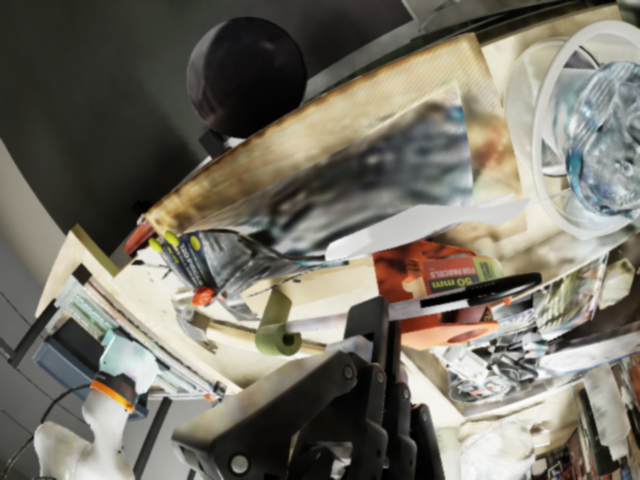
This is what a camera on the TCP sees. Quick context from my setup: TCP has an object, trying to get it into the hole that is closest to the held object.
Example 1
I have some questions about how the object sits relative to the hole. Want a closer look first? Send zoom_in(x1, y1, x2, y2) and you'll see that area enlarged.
zoom_in(240, 270, 340, 370)
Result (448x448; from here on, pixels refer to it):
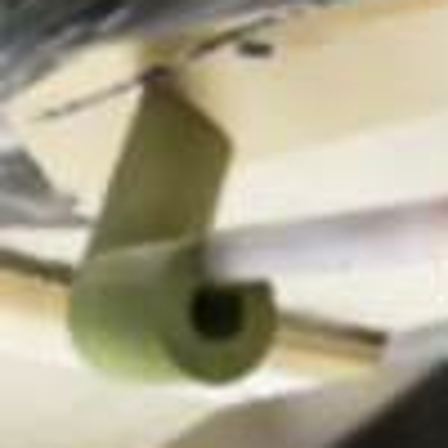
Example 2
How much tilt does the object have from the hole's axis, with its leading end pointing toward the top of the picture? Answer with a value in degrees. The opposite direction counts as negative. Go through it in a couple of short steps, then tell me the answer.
Leading end at (223,255)
30 mm back along its center line: (356,239)
If it were straight, that would be at (353,238)
The difference has a component of 0.6 px toward the bottom of the picture
At about 7.41 px/mm, that's 0.6 / 7.41 = 0.1 mm
Its rear end leans asin(0.1 / 30) = 0° that way
Final answer: 0
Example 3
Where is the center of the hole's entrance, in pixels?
(217,311)
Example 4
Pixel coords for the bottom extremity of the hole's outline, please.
(220,343)
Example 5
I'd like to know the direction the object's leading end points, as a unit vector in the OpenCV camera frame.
[-0.67, 0.30, 0.68]
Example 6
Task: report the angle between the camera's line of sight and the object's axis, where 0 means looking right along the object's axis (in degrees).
36°
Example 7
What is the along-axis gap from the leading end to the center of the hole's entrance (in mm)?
1.0 mm
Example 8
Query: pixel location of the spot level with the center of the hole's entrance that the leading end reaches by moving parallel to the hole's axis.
(219,255)
